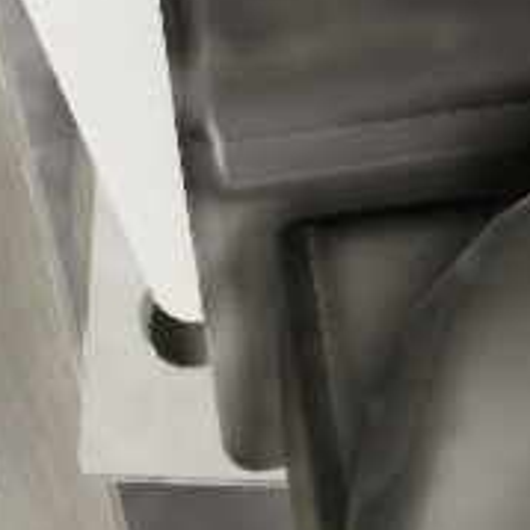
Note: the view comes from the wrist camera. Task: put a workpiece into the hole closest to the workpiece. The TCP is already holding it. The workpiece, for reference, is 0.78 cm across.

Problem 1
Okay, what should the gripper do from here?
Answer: Shift the workpiece 1.0 mm left and 2.1 mm down in the image. Then push it straight in.
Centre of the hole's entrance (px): (190, 315)
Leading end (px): (193, 275)
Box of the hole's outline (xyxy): [139, 263, 241, 368]
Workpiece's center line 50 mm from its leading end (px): (170, 193)
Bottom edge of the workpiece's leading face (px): (192, 321)
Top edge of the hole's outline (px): (191, 263)
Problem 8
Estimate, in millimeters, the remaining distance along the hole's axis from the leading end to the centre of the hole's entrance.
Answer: Unclear from nearly end-on: roughly 10 to 35 mm. A side view would settle it.
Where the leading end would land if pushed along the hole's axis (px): (201, 292)
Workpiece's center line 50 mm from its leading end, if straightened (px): (157, 203)
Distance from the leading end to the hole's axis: 2.3 mm
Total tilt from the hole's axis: 1°
